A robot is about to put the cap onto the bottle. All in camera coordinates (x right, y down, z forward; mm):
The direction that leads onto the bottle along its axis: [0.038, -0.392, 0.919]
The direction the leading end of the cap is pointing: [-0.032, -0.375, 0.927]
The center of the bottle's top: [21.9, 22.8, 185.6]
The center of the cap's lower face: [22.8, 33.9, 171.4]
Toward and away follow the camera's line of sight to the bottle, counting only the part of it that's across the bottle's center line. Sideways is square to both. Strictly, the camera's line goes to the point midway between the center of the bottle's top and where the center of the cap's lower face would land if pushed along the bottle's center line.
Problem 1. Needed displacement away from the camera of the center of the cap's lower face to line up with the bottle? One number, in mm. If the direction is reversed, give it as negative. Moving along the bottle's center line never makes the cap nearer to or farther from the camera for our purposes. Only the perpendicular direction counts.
-4.8

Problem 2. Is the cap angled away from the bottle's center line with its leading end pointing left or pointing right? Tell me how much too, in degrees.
Left, 4°

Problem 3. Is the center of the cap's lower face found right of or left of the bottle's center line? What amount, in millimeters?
Right, 0.7 mm
